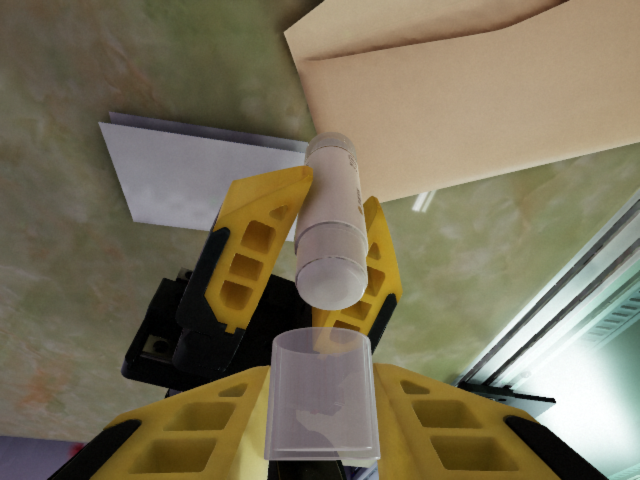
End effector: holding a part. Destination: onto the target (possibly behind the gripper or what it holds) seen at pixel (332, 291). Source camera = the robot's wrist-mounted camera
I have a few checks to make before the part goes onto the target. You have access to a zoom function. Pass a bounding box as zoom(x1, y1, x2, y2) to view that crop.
zoom(170, 210, 440, 480)
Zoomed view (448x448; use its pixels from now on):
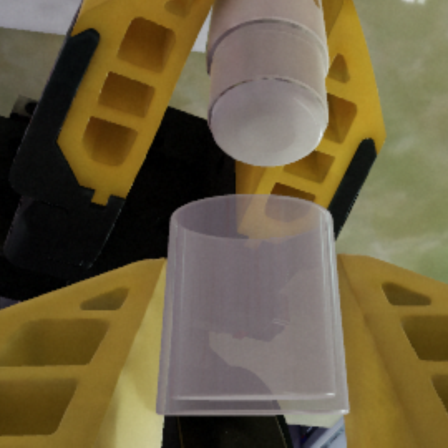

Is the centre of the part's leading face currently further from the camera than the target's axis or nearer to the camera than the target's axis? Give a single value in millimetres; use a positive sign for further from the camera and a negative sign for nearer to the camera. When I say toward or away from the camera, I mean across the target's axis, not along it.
0.6

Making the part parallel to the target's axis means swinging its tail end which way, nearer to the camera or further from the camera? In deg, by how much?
17.7° nearer

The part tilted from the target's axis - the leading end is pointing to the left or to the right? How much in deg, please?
0.1° right

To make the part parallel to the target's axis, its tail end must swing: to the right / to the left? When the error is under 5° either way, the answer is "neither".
neither

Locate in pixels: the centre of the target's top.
[268, 135]

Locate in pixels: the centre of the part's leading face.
[251, 219]

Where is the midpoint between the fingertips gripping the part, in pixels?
[252, 283]

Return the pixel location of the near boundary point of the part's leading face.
[249, 192]

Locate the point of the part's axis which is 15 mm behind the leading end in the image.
[251, 323]

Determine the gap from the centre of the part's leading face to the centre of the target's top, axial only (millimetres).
16.9

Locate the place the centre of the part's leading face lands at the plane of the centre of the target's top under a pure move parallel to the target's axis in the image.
[251, 138]

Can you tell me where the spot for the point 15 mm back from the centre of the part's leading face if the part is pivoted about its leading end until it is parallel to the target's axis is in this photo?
[251, 313]
